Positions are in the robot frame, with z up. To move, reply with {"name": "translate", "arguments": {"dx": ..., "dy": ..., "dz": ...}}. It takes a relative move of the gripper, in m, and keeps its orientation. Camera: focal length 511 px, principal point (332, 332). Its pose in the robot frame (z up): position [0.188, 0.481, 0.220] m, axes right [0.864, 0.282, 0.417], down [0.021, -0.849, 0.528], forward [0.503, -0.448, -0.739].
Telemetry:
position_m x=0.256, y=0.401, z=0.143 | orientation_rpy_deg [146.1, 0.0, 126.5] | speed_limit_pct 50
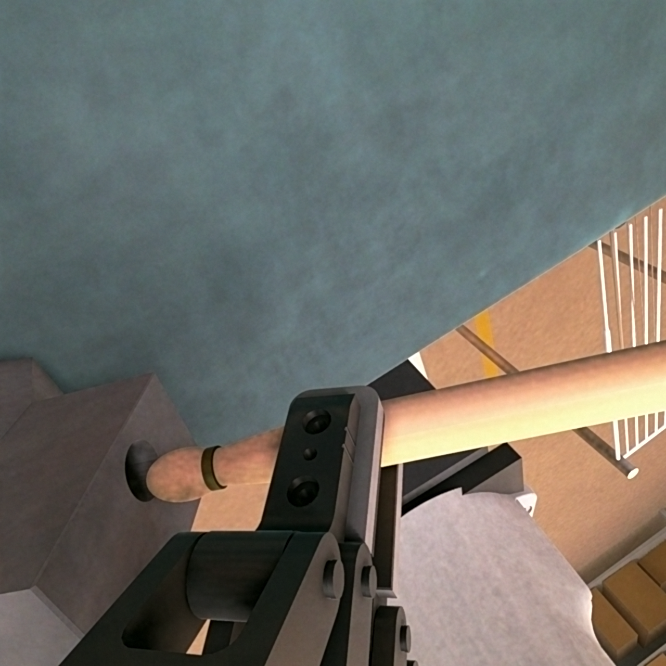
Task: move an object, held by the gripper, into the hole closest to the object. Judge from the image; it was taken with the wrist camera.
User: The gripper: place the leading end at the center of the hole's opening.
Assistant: {"name": "translate", "arguments": {"dx": -0.001, "dy": 0.001, "dz": -0.003}}
